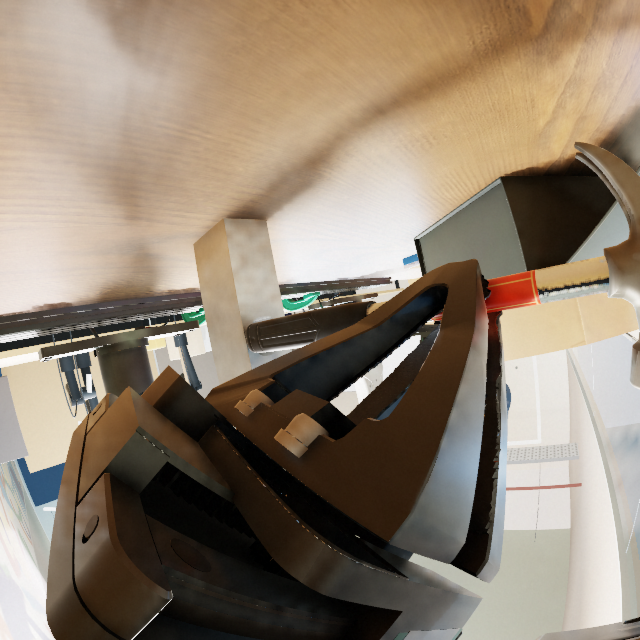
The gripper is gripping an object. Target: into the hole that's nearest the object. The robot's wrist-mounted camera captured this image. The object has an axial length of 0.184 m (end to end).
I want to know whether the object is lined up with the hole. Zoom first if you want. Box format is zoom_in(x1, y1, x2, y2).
zoom_in(180, 240, 330, 390)
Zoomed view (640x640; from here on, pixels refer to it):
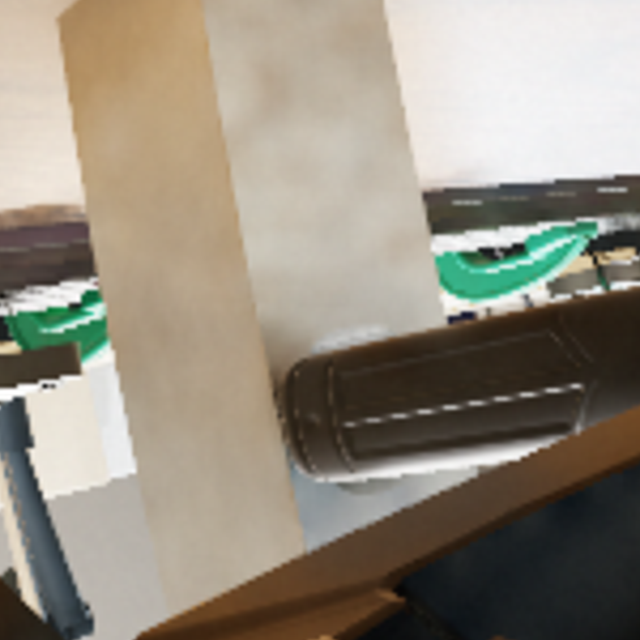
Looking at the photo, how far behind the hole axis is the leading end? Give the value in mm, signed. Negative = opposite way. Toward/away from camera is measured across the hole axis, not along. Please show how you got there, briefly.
Leading end at [311, 420], hole at [368, 409]
Gap along the axis ≈ 0.1 mm
Pushed straight in, it lands at [310, 420]
Its miss has a component of 58.3 px toward the viewer
Scale that way ≈ 6.49 px/mm
Offset = 58.3 / 6.49 = 9.0 mm
Final answer: -9.0
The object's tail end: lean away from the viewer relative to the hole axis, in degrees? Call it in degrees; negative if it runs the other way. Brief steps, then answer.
If it were straight, the object would be seen about 32° from end-on
It's seen about 33° from end-on
Its tail end leans 33 - 32 = 1° away from the viewer, so its leading end points toward the viewer
Final answer: +1
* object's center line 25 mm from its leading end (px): [428, 400]
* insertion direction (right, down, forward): [-0.67, 0.14, 0.73]
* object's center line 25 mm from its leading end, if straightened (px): [425, 399]
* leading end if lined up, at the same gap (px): [368, 409]
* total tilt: 1°
